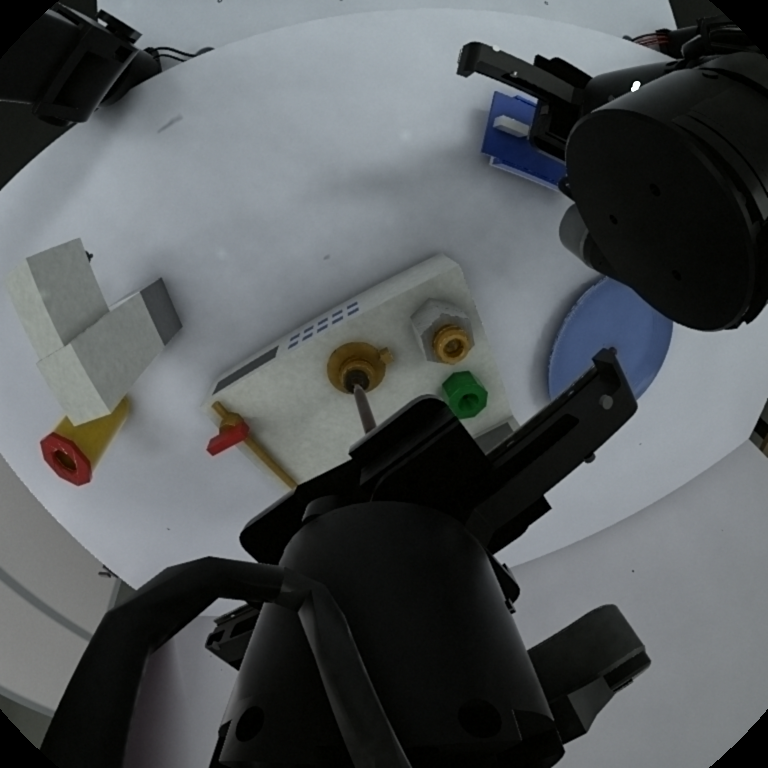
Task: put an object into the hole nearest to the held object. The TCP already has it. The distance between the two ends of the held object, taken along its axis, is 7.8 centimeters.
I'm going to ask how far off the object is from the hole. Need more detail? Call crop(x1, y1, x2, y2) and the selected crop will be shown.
crop(310, 330, 410, 430)
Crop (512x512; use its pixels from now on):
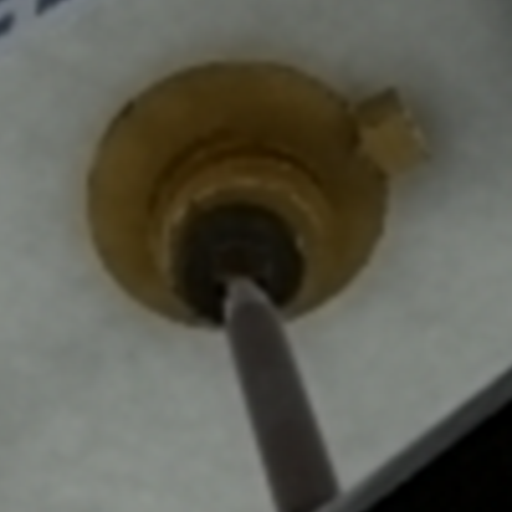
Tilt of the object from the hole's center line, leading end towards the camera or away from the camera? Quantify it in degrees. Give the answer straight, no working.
Away, 5 degrees
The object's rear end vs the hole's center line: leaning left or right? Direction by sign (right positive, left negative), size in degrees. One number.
+5
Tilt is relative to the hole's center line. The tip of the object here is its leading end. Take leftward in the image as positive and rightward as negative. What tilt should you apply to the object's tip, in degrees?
-5°
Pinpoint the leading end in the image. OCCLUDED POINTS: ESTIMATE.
(241, 290)
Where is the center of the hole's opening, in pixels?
(240, 277)
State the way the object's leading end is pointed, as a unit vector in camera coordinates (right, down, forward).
[-0.21, -0.44, 0.88]
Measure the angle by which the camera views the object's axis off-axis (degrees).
28 degrees
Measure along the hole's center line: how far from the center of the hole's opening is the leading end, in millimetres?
2 mm
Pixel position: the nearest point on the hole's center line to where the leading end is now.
(241, 286)
